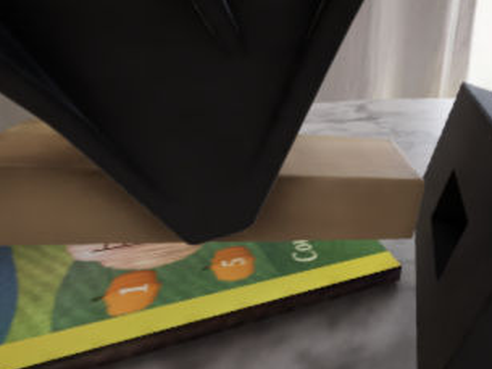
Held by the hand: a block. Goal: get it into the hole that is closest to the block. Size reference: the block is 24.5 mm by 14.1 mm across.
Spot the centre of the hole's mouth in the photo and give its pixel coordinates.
(446, 219)
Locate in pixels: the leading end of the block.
(402, 185)
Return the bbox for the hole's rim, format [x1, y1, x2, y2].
[430, 167, 468, 283]
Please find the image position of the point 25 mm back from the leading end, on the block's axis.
(292, 182)
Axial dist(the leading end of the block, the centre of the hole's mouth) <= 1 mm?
No
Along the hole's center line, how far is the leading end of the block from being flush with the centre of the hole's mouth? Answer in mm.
11.1 mm
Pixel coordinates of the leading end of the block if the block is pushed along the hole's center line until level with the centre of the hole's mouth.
(447, 199)
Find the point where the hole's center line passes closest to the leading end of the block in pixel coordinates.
(398, 204)
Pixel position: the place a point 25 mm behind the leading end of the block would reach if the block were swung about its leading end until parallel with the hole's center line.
(298, 152)
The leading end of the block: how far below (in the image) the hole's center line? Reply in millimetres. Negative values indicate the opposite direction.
-4.5
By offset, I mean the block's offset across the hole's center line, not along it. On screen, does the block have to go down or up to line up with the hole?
Down
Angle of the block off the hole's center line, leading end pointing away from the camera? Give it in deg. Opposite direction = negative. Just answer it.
+13
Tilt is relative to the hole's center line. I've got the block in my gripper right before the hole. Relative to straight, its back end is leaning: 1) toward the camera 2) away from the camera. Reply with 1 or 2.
1
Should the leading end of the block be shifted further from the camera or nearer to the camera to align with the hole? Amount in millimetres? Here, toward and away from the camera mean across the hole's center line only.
4.1 mm nearer
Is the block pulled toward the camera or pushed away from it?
pushed
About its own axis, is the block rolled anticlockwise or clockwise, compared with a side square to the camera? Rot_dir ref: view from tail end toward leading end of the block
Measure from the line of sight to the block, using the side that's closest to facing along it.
Clockwise
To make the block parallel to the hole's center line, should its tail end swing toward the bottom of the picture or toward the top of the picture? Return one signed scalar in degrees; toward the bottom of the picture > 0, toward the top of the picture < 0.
-16
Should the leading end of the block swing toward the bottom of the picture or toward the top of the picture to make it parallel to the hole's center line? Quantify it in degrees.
16° down
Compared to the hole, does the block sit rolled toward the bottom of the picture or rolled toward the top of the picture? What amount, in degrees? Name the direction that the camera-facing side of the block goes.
2° up
